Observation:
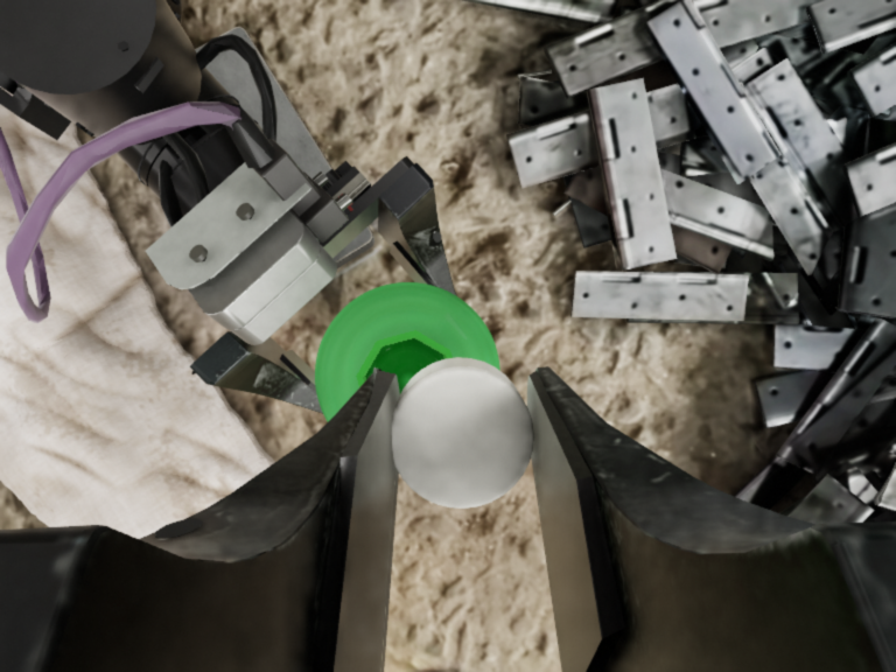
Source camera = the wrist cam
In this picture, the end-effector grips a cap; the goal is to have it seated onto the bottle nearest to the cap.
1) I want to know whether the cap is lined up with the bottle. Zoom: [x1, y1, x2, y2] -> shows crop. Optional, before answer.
[370, 250, 670, 550]
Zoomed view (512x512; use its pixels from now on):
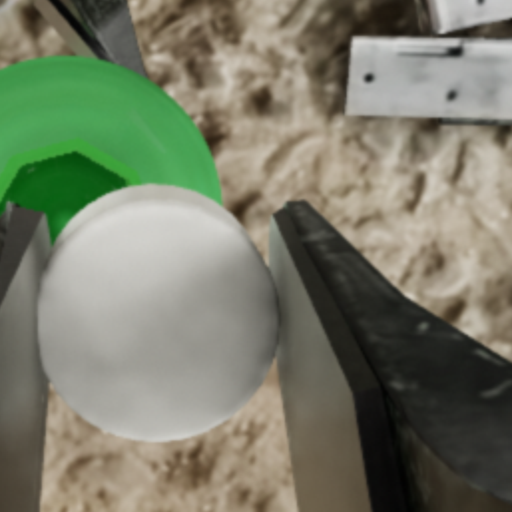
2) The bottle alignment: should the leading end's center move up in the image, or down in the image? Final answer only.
Up
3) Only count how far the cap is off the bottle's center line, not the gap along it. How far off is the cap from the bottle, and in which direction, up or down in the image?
8.9 mm down
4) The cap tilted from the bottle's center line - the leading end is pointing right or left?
Right
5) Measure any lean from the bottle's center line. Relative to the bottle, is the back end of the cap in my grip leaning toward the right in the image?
No
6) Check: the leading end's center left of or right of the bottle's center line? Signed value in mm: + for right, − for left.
+11.6
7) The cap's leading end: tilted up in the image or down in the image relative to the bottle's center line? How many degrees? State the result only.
Up, 8.1°
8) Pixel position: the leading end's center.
[153, 294]
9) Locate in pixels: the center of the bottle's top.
[66, 226]
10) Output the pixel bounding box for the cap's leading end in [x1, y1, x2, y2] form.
[41, 183, 265, 403]
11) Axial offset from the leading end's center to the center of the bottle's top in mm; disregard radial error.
Hard to tell from nearly end-on: probably 0 to 14 mm. A look from the side would help.
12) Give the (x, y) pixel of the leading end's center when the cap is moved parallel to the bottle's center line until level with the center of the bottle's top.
[150, 290]
